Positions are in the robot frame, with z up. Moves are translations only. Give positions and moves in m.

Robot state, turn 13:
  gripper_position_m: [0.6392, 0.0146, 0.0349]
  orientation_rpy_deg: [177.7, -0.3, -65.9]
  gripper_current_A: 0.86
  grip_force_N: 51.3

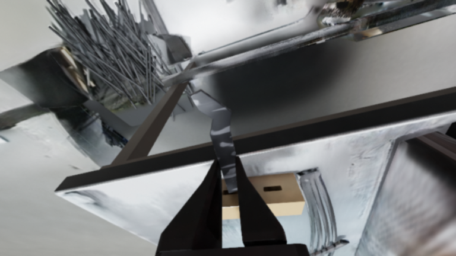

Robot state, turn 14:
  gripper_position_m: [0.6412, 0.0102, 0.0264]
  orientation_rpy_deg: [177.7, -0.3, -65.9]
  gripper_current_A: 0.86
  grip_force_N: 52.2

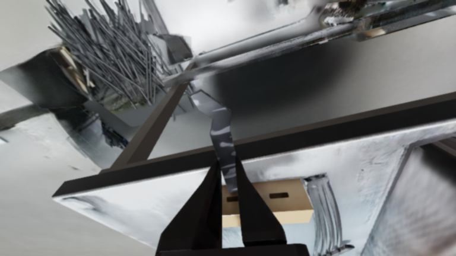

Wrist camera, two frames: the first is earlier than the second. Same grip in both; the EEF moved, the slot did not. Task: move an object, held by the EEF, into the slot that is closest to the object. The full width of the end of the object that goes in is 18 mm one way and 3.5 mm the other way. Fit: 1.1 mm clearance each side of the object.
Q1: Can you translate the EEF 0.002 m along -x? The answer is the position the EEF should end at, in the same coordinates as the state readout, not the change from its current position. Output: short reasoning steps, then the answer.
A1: Now at [0.6412, 0.0102, 0.0264]
Move by [-0.0020, 0.0000, 0.0000]
x: 0.6412 - 0.0020 = 0.6392
y: 0.0102 + 0.0000 = 0.0102
z: 0.0264 + 0.0000 = 0.0264
Final answer: [0.6392, 0.0102, 0.0264]
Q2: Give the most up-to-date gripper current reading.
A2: 0.86 A
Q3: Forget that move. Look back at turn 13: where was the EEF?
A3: [0.6392, 0.0146, 0.0349]
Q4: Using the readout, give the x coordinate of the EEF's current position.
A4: 0.6412 m
